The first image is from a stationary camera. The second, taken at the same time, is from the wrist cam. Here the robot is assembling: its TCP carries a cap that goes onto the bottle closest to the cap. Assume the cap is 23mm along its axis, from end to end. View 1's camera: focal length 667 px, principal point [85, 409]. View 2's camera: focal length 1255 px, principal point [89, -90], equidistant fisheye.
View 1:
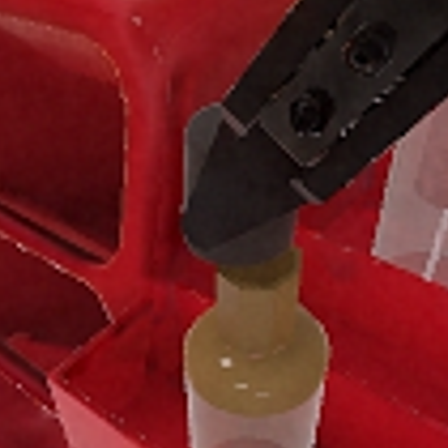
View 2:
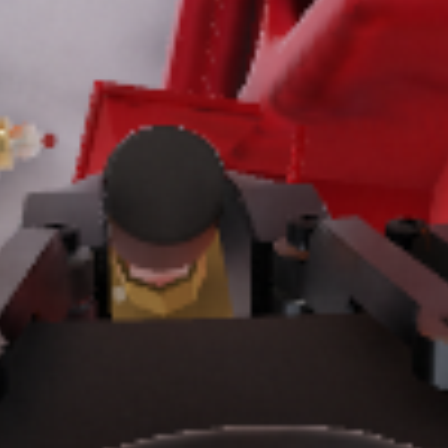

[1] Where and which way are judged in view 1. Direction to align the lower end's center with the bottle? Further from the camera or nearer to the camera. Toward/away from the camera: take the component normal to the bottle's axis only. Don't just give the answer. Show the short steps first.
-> View 1: lower end at [237, 234], bottle at [259, 261]
View 2: lower end at [160, 216], bottle at [158, 249]
Let g be the gap along the axis, d the offset away from view 1's camera, and s the offset to the right in view 1
s ≈ -4.4 mm
In view 1 it looks 5.2 mm out along the axis: 0.75 g + 0.66 d + 0.01 s = 5.2
In view 2 it looks 1.4 mm across the axis (right is positive): 0.95 d + 0.31 s = 1.4
Solving: g = 4.4 mm, d = 2.9 mm
Answer: Nearer
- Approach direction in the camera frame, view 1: [0.17, 0.60, 0.79]
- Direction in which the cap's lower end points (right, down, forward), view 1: [0.10, 0.63, 0.77]
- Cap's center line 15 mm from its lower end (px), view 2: [163, 195]
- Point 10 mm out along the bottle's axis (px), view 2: [155, 235]
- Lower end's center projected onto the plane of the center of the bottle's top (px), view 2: [161, 223]
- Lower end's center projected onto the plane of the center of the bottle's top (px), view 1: [237, 251]
